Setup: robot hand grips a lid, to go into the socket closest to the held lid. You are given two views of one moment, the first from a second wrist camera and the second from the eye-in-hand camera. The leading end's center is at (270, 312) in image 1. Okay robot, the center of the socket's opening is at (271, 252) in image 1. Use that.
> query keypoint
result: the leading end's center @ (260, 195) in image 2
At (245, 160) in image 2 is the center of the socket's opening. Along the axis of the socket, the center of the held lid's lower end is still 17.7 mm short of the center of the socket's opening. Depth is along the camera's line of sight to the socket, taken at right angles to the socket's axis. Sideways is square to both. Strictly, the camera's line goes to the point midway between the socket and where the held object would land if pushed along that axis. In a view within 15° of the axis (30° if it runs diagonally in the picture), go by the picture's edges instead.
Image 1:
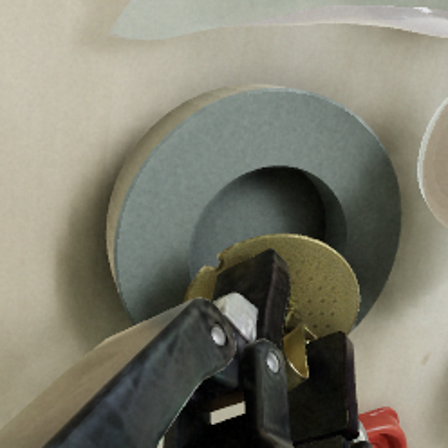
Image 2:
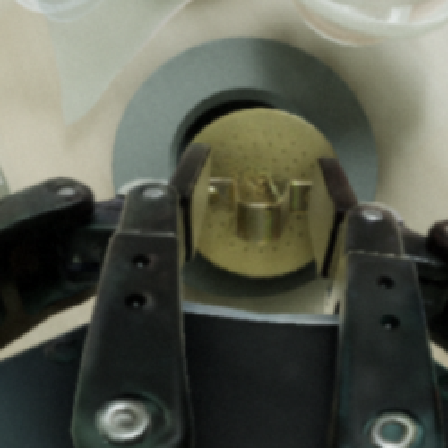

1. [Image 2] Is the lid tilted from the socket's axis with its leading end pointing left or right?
right

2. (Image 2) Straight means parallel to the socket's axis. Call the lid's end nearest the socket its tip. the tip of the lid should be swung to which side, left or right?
left

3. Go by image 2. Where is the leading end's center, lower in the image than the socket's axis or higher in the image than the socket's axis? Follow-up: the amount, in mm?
lower, 15 mm

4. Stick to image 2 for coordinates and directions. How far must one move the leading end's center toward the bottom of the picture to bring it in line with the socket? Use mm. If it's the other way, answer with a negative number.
-15

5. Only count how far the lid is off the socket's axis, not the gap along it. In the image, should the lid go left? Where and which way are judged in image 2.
Yes

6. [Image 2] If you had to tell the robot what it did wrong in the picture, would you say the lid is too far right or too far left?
I'd say it's too far right.

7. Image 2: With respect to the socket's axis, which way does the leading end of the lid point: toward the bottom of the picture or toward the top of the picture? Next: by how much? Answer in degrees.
up, 13.8°

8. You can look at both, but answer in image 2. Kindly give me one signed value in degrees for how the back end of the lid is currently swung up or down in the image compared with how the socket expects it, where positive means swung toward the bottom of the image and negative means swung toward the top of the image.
+13.8°
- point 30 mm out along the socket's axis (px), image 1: (309, 285)
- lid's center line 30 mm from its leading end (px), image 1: (290, 373)
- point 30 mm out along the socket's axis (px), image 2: (247, 146)
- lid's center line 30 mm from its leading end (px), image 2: (262, 214)
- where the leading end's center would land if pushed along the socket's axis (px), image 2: (258, 198)
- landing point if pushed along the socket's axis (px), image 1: (251, 290)

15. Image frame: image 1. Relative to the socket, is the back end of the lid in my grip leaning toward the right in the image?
No
